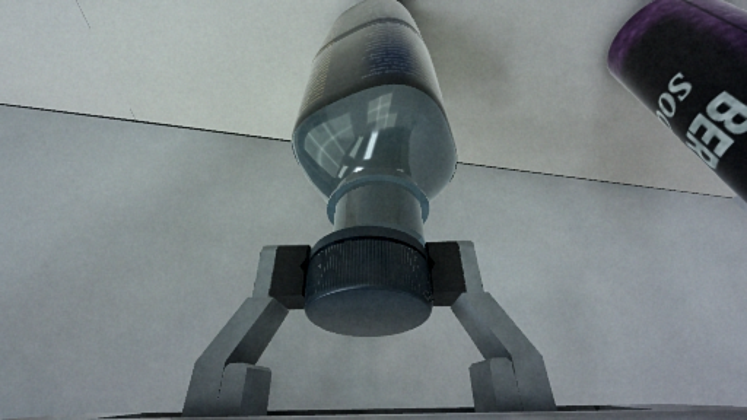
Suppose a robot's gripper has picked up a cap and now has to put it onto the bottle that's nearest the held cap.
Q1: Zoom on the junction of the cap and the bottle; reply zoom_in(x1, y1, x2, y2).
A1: zoom_in(250, 160, 480, 390)
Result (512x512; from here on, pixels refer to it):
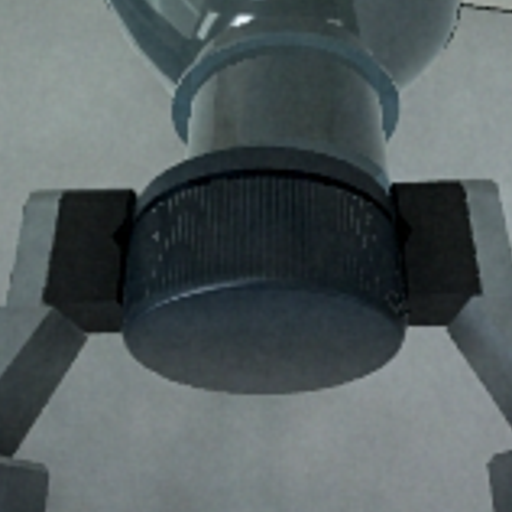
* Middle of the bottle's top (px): (287,201)
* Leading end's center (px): (264,225)
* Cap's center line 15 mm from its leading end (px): (264,320)
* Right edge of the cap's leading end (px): (393,224)
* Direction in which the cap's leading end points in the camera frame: [-0.01, -0.76, 0.65]
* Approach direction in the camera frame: [-0.01, -0.77, 0.64]
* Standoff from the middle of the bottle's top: 4.4 mm
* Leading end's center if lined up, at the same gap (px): (287,226)
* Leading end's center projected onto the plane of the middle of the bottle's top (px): (264,200)
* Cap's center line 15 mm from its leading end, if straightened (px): (264,321)
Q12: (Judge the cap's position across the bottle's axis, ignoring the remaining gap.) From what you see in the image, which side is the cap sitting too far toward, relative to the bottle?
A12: The left
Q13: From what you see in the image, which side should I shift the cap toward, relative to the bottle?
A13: The right
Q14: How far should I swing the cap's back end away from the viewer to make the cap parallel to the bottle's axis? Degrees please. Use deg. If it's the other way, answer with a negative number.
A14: +1
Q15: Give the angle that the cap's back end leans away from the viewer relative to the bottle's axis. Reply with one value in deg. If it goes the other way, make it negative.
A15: -1
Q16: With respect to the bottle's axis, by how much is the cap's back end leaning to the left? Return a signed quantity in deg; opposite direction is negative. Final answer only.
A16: 0
